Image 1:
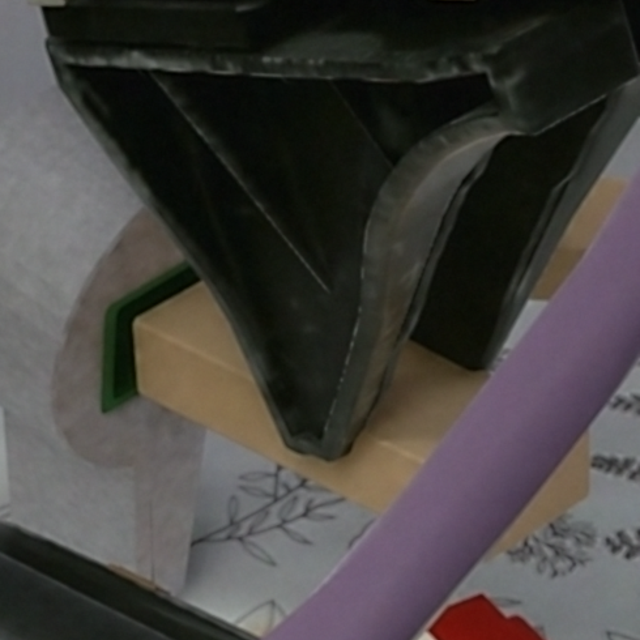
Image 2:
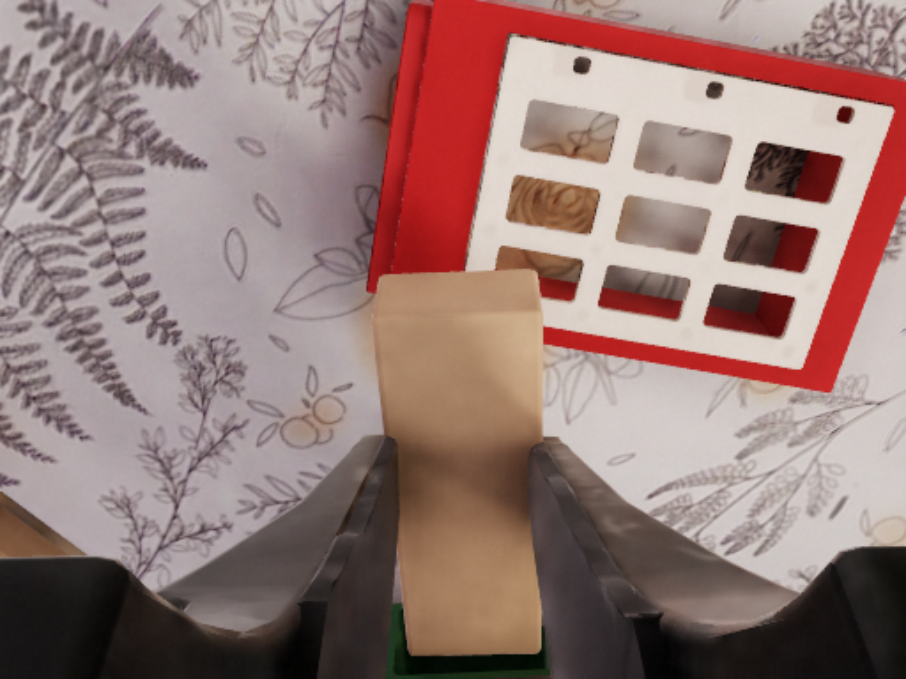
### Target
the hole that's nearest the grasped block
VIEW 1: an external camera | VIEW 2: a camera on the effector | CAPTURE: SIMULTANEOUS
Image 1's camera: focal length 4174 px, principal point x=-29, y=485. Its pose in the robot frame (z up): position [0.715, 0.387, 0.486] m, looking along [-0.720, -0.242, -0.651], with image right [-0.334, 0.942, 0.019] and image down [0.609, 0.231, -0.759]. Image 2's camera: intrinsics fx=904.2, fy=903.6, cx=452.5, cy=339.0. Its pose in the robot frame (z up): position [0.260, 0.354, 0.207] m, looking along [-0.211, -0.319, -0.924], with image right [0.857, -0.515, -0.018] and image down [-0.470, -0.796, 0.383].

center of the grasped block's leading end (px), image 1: x=189, y=325
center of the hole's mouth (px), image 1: x=179, y=316
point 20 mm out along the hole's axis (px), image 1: x=268, y=374
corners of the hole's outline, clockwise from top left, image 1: x=116, y=309, x=247, y=232, x=240, y=324, x=112, y=402
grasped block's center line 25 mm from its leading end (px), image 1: x=299, y=378
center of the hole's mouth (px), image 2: x=471, y=637
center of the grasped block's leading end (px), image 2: x=474, y=626
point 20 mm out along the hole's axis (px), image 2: x=465, y=552
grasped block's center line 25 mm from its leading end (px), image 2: x=469, y=532
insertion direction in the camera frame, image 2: [0.07, 0.92, 0.38]
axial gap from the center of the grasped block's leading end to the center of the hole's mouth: 2.8 mm
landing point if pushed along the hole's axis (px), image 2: x=475, y=638
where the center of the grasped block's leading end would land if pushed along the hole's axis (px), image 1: x=176, y=317
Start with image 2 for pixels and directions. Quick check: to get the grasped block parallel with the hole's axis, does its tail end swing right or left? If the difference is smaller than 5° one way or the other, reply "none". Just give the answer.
none
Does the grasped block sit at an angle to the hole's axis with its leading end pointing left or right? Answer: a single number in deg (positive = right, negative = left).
-1
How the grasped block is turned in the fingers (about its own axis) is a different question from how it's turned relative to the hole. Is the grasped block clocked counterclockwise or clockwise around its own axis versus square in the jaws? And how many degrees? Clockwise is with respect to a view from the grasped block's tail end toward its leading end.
clockwise, 1°
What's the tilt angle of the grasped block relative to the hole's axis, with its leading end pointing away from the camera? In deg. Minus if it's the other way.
9
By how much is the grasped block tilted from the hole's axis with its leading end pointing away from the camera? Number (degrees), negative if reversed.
9
